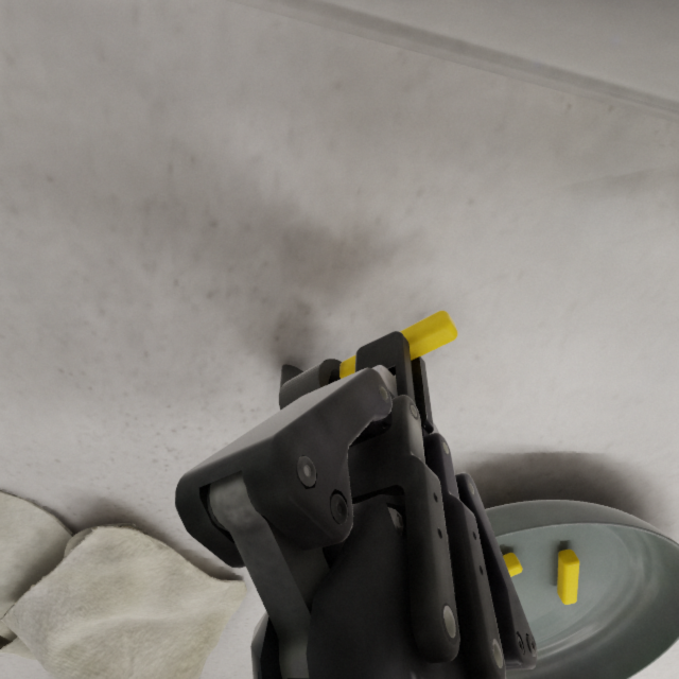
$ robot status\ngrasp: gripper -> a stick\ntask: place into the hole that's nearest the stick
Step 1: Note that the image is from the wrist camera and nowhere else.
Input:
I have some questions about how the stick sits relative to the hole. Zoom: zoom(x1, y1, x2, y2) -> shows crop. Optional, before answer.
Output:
zoom(300, 290, 420, 410)
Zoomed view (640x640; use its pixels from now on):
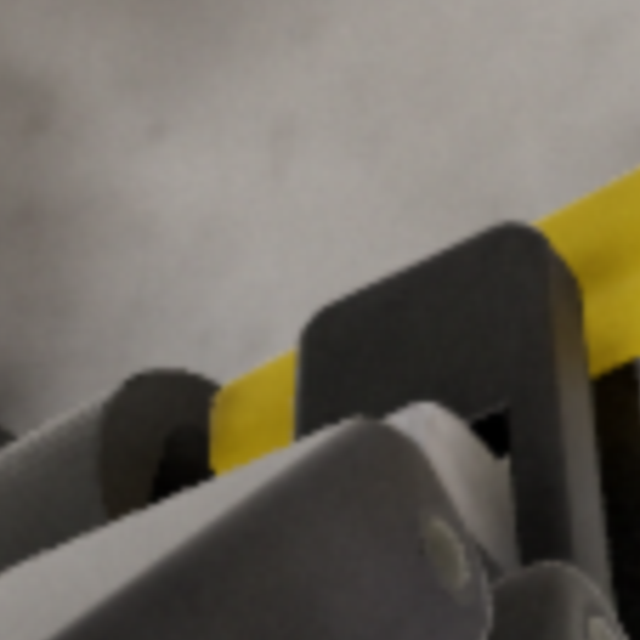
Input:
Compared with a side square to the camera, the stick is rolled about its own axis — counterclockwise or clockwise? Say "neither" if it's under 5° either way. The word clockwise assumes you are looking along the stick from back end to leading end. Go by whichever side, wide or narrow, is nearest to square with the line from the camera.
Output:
Counterclockwise
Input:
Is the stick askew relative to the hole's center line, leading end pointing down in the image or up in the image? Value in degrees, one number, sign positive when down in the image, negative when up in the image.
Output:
0
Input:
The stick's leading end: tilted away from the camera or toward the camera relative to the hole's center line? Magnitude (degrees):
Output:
Toward, 14°
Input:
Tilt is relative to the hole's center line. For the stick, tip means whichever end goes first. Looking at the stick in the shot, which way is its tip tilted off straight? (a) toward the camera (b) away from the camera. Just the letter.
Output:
a
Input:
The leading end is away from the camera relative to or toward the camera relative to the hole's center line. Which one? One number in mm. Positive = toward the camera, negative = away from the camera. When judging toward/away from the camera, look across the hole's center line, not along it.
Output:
-2.5
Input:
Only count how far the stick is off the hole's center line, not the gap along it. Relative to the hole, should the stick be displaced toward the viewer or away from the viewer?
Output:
Toward the viewer
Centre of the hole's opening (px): [213, 513]
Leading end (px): [234, 468]
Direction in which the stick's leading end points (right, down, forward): [-0.82, 0.45, 0.36]
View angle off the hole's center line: 52°
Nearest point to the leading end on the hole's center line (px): [231, 504]
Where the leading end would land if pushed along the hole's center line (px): [217, 476]
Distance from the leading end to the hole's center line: 3.6 mm
